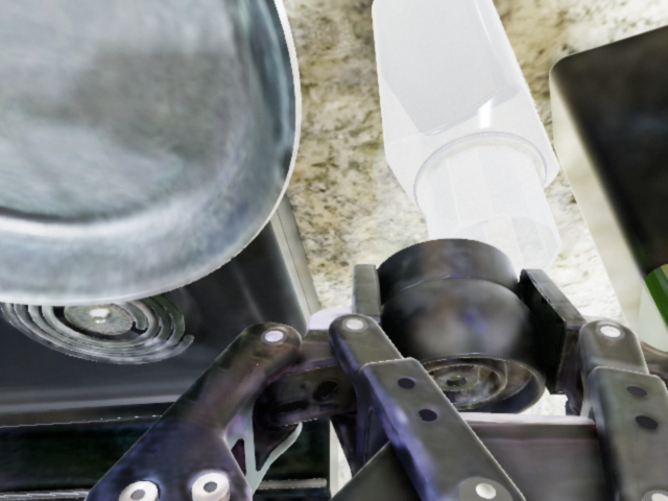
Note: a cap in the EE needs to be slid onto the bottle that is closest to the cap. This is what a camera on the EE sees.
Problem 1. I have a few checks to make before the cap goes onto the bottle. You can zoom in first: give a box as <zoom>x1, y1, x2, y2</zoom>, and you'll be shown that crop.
<zoom>250, 100, 610, 460</zoom>
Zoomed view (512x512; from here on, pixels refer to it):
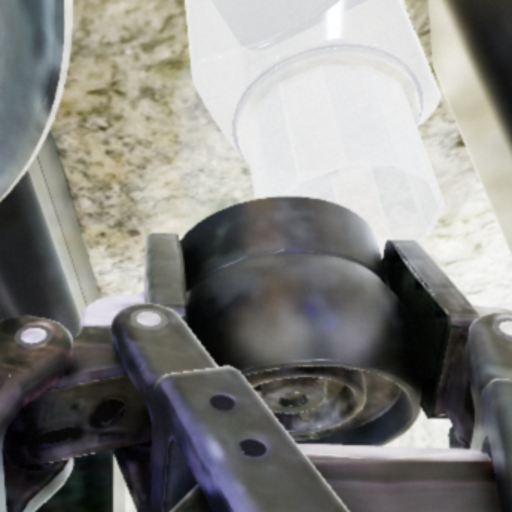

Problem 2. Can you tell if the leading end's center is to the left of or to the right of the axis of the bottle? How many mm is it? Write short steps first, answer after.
Leading end at (272, 262), bottle at (350, 221)
Gap along the axis ≈ 7.5 mm
Pushed straight on, it lands at (268, 237)
Its miss has a component of 83.4 px to the left
Scale that way ≈ 4.38 px/mm
Offset = 83.4 / 4.38 = 19.0 mm
Answer: 19.0 mm left

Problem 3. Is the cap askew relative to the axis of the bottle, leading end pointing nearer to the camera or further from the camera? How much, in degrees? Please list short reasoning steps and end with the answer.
Leading end at (272, 262)
30 mm back along its center line: (290, 379)
If it were straight, that would be at (291, 380)
The difference has a component of 1.2 px nearer to the camera
At about 2.25 px/mm, that's 1.2 / 2.25 = 0.5 mm
Its rear end leans asin(0.5 / 30) = 1° that way, so its leading end points further from the camera
Answer: 1° further
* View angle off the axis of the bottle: 53°
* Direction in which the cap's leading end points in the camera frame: [0.01, -0.76, 0.65]
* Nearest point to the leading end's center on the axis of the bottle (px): (356, 247)
